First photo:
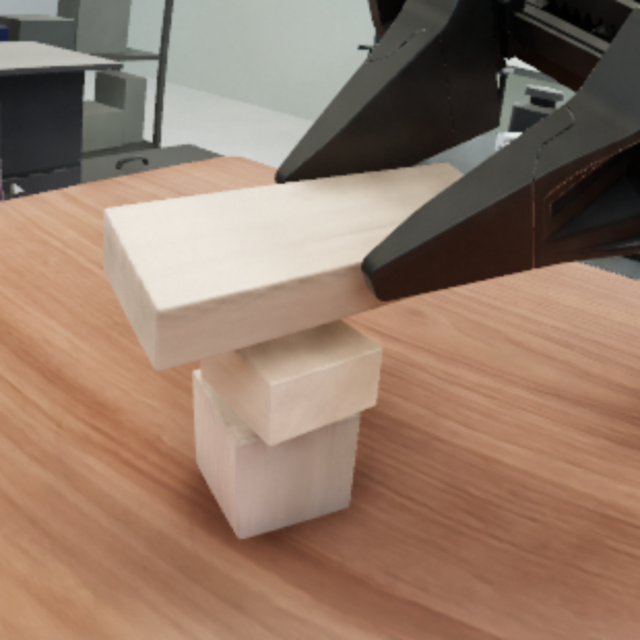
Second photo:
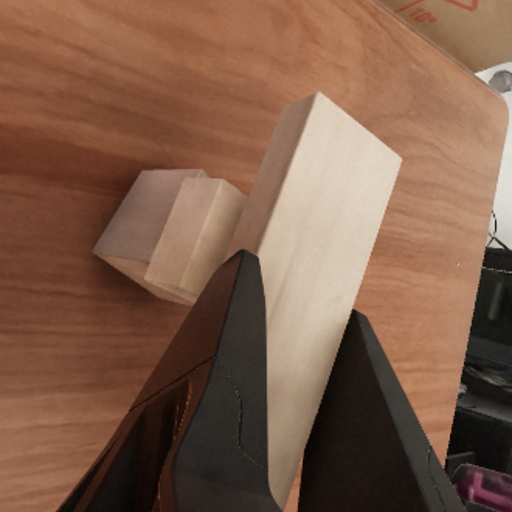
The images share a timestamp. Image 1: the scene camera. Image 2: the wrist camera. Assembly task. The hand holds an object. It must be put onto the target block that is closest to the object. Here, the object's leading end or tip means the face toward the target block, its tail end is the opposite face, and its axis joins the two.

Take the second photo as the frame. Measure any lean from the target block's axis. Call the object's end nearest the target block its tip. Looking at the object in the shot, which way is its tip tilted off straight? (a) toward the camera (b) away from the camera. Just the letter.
b
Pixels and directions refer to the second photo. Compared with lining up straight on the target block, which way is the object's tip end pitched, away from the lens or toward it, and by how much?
Away from the lens, 13°
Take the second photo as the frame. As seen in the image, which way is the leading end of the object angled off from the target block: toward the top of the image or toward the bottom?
bottom
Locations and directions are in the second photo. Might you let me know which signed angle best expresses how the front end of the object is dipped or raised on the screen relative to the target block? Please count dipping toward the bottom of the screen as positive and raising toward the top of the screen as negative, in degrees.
+6°
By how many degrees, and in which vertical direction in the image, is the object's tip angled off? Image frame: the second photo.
6° down
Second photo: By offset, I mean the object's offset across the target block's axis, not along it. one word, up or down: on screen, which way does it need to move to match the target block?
up
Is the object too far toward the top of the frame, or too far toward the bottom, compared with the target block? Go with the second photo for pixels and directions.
Too far toward the bottom
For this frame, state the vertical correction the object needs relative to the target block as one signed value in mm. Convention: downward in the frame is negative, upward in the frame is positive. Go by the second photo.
+9.8 mm
